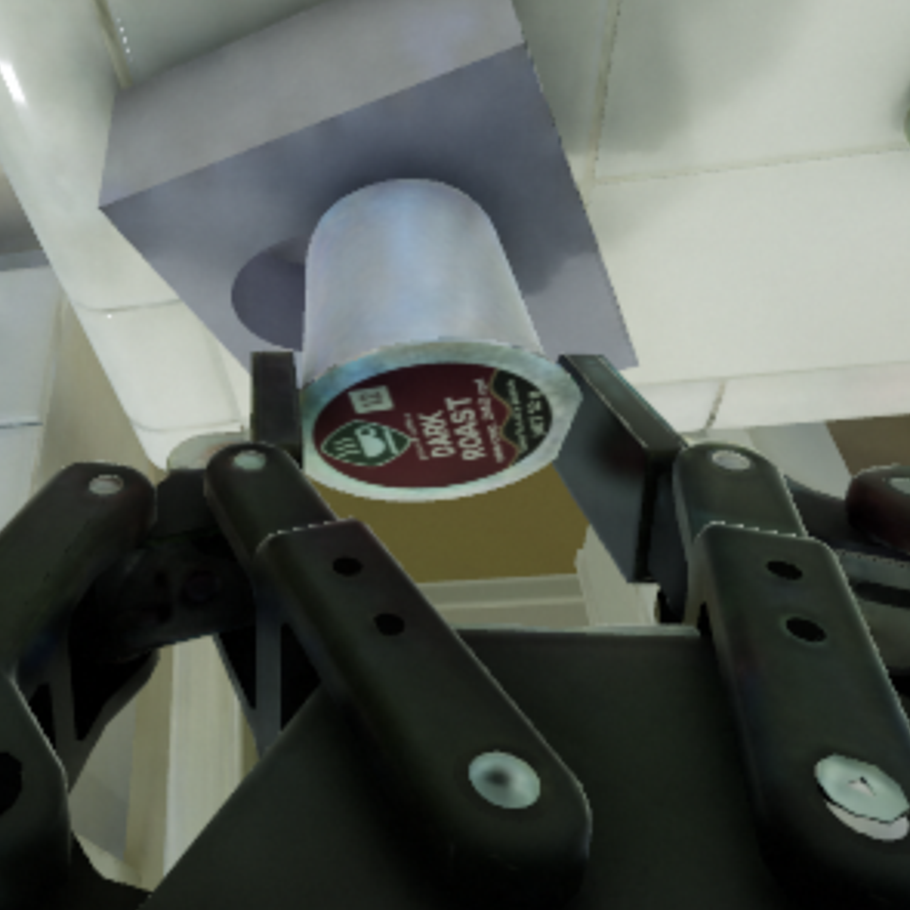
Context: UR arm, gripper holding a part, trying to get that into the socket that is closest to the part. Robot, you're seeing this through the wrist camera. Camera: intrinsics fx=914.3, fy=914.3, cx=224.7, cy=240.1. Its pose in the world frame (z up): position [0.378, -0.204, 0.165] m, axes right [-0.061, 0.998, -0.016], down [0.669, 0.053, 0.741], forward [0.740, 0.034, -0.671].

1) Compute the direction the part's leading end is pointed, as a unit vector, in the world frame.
[0.02, -0.01, -1.00]
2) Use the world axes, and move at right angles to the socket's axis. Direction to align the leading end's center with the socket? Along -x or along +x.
+x
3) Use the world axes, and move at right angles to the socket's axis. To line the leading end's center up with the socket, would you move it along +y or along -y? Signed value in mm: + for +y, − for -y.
-11.5
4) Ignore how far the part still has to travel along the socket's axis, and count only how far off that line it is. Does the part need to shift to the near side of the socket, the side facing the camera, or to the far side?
far
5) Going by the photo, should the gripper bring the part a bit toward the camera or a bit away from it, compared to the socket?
A bit away from the camera, 17.9 mm.
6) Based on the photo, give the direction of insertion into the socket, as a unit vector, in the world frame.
[0.00, 0.00, -1.00]
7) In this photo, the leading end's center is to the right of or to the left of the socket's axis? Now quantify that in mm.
Right, 16.2 mm
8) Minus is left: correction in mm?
-16.2 mm
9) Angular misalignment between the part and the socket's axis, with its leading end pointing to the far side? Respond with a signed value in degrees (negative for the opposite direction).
1.0
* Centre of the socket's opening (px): (327, 297)
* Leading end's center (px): (397, 237)
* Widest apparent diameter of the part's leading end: 175 px
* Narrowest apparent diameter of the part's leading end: 116 px
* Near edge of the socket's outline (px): (317, 232)
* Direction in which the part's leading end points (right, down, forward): [0.01, -0.73, 0.69]
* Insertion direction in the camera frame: [0.02, -0.74, 0.67]
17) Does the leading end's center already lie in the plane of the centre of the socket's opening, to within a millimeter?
Yes
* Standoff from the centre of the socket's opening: 0.4 mm
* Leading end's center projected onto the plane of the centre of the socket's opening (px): (397, 235)
